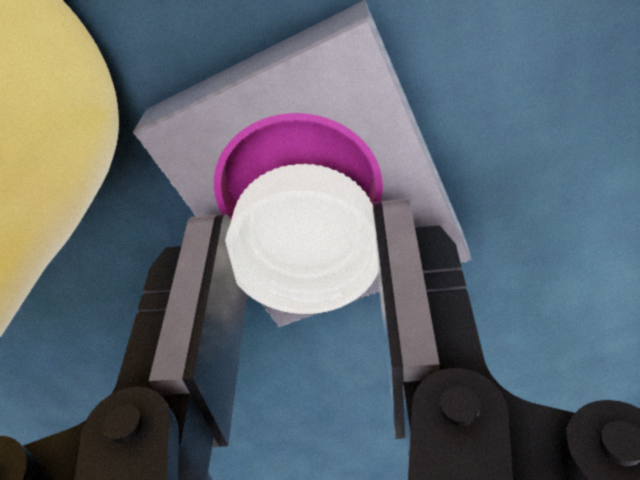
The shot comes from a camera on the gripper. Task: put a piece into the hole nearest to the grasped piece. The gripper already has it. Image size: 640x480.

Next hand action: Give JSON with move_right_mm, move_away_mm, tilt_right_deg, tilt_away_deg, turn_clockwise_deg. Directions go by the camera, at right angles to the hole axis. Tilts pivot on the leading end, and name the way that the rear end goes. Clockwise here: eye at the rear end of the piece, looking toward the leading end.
{"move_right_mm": -1.7, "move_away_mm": -6.6, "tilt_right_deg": 1, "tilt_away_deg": 0, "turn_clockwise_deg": 0}
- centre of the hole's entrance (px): [298, 191]
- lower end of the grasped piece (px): [305, 224]
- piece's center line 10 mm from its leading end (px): [303, 254]
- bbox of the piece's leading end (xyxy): [234, 161, 376, 277]
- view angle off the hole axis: 32.2°
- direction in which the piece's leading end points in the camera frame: [0.02, -0.60, 0.80]
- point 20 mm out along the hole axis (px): [294, 253]
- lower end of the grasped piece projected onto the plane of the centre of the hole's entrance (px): [305, 218]
